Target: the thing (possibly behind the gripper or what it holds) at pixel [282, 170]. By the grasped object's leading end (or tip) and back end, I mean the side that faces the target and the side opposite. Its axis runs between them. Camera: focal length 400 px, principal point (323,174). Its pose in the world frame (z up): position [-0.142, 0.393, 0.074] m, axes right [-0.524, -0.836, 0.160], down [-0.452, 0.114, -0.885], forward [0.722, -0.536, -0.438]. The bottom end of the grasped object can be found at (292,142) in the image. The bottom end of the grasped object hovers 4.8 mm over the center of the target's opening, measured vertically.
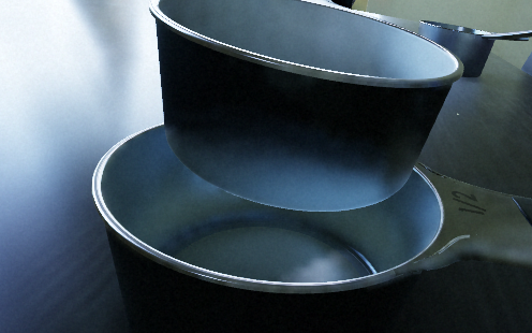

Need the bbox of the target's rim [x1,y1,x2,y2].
[101, 115, 438, 281]

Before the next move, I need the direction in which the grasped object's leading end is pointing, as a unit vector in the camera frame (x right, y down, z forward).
[-0.20, 0.84, 0.50]

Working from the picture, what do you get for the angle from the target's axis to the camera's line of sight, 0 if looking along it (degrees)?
64 deg

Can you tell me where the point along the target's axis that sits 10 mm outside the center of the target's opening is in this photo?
(287,128)

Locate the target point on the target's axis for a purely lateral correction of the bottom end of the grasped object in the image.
(284,150)

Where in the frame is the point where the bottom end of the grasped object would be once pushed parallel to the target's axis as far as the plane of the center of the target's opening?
(290,161)

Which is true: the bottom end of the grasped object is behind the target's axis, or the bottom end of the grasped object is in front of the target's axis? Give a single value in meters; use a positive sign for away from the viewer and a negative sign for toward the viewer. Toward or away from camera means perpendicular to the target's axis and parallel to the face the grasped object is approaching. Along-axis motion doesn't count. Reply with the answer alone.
0.0051

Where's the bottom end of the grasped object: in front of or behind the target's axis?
Behind

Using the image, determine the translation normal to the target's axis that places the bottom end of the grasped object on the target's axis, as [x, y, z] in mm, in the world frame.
[-3.7, 3.9, 0.0]

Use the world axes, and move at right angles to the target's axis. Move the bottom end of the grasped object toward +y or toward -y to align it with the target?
+y

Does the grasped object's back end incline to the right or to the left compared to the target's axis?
Right

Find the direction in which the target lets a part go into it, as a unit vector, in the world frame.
[0.00, 0.00, -1.00]

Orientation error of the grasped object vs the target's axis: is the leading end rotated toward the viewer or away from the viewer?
Away

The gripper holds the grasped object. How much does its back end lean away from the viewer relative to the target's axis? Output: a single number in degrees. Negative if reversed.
-5

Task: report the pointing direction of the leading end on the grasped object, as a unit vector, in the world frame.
[0.09, -0.01, -1.00]
